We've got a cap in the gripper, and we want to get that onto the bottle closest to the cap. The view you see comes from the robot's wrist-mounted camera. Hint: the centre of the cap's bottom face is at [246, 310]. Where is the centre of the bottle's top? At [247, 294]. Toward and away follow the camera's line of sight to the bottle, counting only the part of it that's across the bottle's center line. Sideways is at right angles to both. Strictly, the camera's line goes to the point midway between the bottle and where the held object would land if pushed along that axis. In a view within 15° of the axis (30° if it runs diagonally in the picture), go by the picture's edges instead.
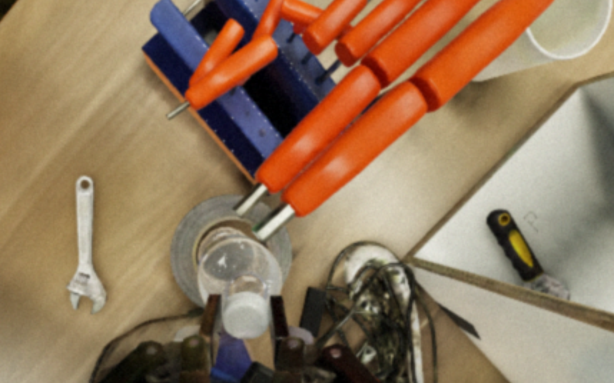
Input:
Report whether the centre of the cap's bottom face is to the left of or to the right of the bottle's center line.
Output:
left
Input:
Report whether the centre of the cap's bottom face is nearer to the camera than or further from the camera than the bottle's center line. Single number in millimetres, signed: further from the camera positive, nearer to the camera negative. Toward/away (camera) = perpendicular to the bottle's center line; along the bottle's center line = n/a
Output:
0
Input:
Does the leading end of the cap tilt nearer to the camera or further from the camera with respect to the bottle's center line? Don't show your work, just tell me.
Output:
nearer
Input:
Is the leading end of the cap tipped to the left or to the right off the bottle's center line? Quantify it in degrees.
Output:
16° right
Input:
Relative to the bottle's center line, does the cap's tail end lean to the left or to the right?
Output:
left
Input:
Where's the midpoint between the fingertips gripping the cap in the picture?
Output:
[246, 307]
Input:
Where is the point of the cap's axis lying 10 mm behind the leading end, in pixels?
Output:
[245, 322]
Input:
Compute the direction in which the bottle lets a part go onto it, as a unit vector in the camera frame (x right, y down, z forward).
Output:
[-0.14, -0.17, 0.98]
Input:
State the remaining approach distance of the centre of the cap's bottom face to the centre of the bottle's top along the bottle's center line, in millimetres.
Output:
Unclear at this size: about 23 to 47 mm. A closer look would help.
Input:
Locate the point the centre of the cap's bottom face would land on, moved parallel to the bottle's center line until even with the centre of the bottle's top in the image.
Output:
[241, 297]
